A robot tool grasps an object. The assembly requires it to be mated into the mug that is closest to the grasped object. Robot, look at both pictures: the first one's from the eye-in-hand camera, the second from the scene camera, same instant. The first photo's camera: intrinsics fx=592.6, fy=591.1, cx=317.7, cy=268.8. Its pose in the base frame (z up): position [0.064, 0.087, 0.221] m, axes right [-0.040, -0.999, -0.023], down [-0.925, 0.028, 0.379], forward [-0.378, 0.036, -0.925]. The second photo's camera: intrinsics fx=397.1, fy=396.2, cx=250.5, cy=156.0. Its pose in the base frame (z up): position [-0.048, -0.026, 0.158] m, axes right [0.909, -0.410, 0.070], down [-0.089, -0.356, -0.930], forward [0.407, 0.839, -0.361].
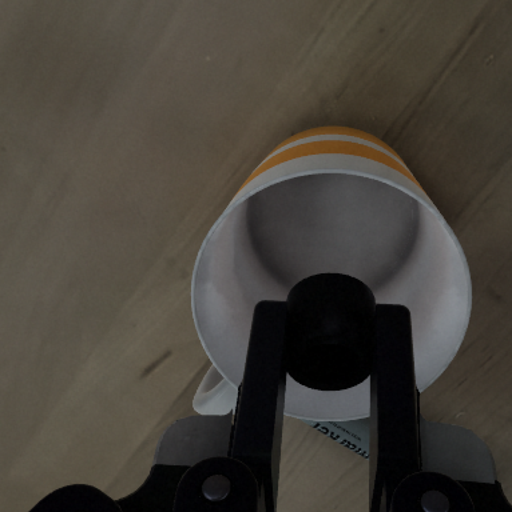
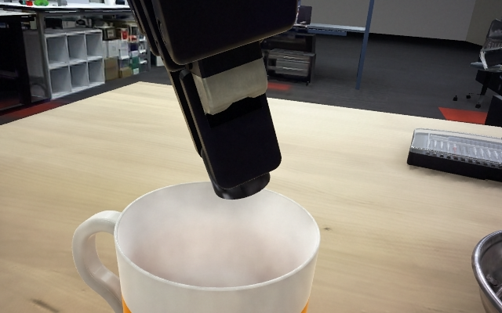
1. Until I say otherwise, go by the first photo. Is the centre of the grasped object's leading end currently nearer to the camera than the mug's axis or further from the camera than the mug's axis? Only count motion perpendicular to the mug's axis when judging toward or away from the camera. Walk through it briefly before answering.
The first photo: leading end at (330, 305), mug at (330, 306)
The second photo: leading end at (242, 182), mug at (219, 223)
Let g be the gap along the axis, d the offset away from the first photo's camera, and s the offset to the right in the first photo
s ≈ 0.1 mm
In the first photo it looks -0.1 mm out along the axis: 0.44 g + 0.9 d = -0.1
In the second photo it looks 14.4 mm out along the axis: 0.86 g - 0.17 d - 0.48 s = 14.4
Solving: g = 15.3 mm, d = -7.6 mm
Answer: nearer
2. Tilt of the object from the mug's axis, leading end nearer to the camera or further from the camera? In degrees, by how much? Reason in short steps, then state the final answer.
Leading end at (330, 305)
10 mm back along its center line: (329, 338)
If it were straight, that would be at (330, 325)
The difference has a component of 14.0 px further from the camera
At about 4.13 px/mm, that's 14.0 / 4.13 = 3.4 mm
Its rear end leans asin(3.4 / 10) = 20° that way, so its leading end points nearer to the camera
Answer: nearer, 20°
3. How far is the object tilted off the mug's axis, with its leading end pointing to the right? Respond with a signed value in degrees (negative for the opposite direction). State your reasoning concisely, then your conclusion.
Leading end at (330, 305)
10 mm back along its center line: (329, 338)
If it were straight, that would be at (330, 325)
The difference has a component of 0.7 px to the left
At about 4.68 px/mm, that's 0.7 / 4.68 = 0.1 mm
Its rear end leans asin(0.1 / 10) = 1° that way, so its leading end points to the right
Answer: 1
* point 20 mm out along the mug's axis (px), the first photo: (330, 344)
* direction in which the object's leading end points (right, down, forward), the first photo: [0.04, -0.67, 0.74]
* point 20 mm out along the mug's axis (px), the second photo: (222, 172)
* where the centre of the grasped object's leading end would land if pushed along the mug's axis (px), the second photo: (239, 220)
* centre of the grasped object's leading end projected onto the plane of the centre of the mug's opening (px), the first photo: (330, 279)
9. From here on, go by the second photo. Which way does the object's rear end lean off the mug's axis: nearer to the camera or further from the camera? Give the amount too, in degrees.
nearer, 6°
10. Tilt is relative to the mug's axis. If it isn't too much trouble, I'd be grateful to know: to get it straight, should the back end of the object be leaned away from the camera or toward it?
Away
